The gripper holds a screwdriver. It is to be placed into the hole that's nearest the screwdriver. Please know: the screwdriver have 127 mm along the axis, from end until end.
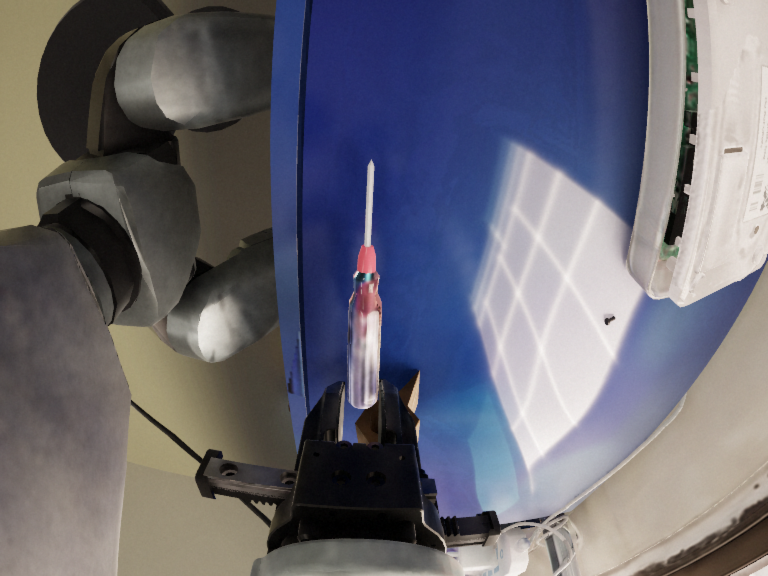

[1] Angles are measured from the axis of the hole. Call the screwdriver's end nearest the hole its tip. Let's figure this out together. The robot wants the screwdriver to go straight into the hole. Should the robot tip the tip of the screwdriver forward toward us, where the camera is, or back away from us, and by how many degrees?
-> Back away from us, 12 degrees.
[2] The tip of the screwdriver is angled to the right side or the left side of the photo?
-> It is angled to the left side.
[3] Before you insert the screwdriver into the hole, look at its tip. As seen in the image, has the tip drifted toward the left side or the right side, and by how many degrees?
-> The left side, 5 degrees
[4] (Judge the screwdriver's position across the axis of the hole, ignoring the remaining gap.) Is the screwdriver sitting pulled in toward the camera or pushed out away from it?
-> Pushed out away from the camera, 4.8 mm.
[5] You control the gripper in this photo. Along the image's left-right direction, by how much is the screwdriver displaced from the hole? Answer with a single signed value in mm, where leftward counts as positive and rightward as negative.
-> +13.4 mm
